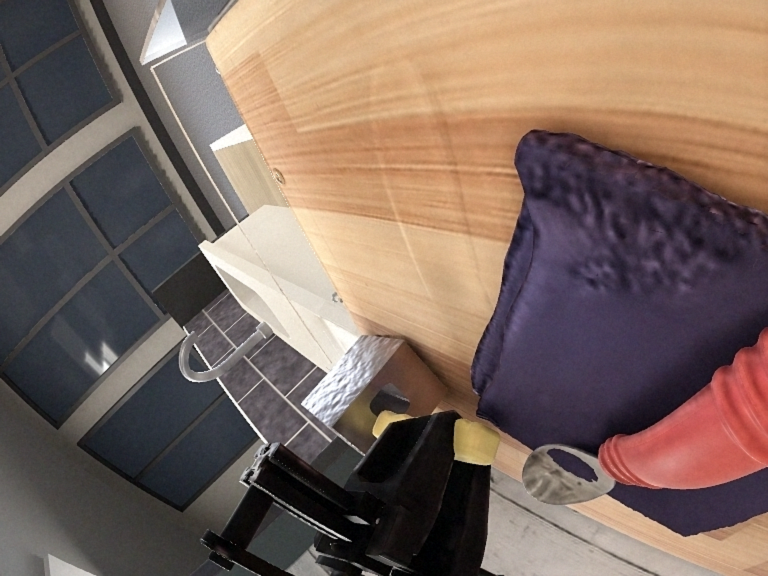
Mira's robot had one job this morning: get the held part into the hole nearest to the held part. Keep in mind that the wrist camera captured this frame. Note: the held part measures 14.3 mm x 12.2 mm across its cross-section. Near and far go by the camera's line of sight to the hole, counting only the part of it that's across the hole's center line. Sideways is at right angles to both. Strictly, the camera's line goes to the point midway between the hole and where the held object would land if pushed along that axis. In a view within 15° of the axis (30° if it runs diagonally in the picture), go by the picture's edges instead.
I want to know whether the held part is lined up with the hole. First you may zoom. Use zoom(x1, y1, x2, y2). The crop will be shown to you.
zoom(310, 370, 460, 520)
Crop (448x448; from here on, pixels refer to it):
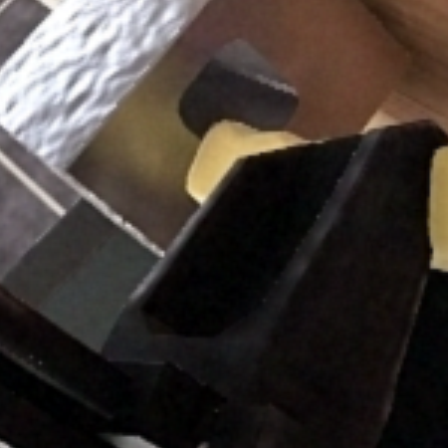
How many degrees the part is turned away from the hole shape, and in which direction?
15° counterclockwise
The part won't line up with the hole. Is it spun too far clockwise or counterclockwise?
It's spun 15° too far counterclockwise.
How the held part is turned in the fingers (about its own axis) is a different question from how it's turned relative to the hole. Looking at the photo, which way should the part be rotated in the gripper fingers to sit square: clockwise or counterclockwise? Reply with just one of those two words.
clockwise
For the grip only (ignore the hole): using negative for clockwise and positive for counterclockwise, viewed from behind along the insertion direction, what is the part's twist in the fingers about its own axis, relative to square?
14°
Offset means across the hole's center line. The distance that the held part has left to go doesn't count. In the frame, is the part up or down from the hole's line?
It's down from the line in the frame.
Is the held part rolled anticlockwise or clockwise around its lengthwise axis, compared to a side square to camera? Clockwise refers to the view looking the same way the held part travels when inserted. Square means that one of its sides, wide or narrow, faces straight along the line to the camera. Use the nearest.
clockwise
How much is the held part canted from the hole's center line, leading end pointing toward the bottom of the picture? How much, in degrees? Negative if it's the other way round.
9
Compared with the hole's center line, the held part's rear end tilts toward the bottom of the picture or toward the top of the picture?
up
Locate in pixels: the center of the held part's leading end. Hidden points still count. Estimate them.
[229, 170]
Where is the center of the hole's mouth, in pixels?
[239, 105]
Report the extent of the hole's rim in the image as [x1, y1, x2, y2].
[178, 40, 298, 166]
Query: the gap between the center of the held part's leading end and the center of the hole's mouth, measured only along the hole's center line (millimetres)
3.3
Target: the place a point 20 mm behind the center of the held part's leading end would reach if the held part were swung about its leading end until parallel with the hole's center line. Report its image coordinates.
[311, 212]
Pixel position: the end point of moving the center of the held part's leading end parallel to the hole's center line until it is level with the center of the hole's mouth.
[217, 164]
